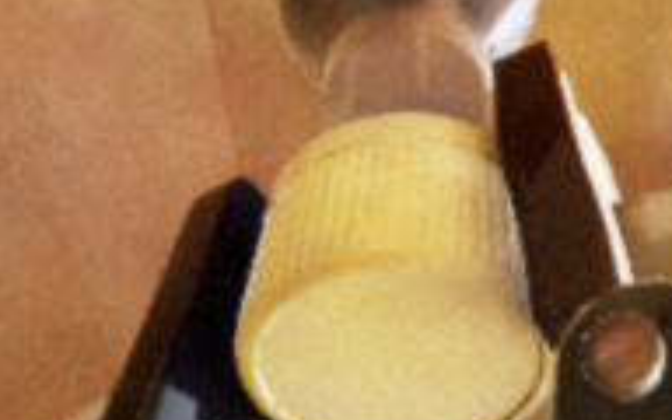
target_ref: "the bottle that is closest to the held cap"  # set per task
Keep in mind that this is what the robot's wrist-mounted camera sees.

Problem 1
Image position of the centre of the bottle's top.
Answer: [418, 171]
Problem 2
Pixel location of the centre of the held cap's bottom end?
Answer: [407, 224]
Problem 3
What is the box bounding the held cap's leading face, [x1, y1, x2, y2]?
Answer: [269, 112, 543, 315]
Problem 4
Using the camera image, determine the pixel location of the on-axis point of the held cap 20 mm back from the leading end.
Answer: [405, 373]
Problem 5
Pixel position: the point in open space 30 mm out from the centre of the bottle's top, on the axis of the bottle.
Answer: [424, 371]
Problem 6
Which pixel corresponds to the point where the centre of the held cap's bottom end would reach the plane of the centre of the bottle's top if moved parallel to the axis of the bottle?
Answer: [406, 160]
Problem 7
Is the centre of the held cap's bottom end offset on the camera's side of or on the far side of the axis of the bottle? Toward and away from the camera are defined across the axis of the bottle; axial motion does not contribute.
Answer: Camera's side
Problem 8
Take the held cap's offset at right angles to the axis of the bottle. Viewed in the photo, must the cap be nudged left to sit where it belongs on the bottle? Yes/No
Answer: No
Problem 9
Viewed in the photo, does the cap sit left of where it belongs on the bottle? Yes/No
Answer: Yes
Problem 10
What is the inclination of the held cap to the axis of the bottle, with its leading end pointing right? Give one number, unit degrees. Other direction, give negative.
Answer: 1
